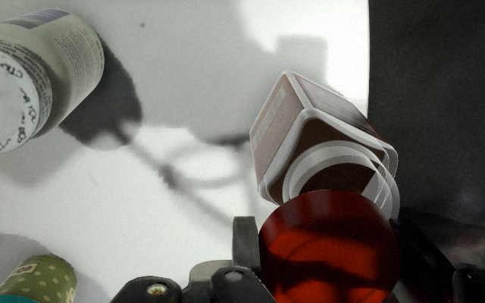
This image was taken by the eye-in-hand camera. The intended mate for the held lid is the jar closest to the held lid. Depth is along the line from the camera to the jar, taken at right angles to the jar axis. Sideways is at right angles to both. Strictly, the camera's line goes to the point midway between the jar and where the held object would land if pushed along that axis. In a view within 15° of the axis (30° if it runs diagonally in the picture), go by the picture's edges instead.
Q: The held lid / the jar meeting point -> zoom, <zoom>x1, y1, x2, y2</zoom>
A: <zoom>180, 23, 460, 303</zoom>
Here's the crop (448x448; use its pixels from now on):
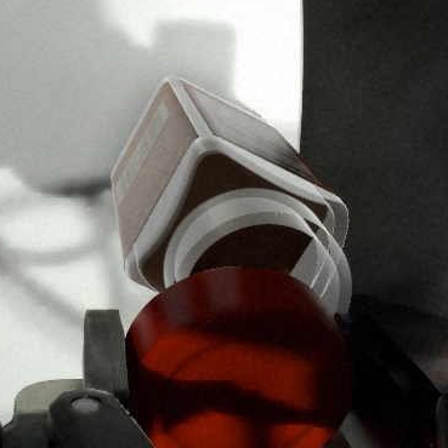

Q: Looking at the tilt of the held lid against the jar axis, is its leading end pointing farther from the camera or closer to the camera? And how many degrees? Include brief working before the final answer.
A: Leading end at (229, 354)
10 mm back along its center line: (238, 388)
If it were straight, that would be at (238, 381)
The difference has a component of 6.9 px farther from the camera
At about 4.4 px/mm, that's 6.9 / 4.4 = 1.6 mm
Its back end leans asin(1.6 / 10) = 9° that way, so its leading end points closer to the camera
Final answer: closer, 9°

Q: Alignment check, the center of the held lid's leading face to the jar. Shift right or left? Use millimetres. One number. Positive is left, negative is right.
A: -10.8

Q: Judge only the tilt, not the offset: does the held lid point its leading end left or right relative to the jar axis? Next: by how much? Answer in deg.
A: right, 4°

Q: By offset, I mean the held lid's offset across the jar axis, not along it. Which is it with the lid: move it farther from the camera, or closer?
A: Move it closer to the camera, 5.2 mm.

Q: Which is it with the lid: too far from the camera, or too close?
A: Too far from the camera, 5.2 mm.

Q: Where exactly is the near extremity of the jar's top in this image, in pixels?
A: (230, 219)

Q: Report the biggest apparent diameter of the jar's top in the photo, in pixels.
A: 183 px

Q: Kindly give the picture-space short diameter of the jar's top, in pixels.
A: 159 px

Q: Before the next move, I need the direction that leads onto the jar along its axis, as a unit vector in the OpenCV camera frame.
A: [-0.03, -0.35, 0.94]

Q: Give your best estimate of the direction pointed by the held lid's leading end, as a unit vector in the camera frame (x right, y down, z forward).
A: [-0.03, -0.50, 0.86]

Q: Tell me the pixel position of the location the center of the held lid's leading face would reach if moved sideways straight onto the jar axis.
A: (270, 314)

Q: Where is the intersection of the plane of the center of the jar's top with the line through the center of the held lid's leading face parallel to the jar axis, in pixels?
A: (222, 335)
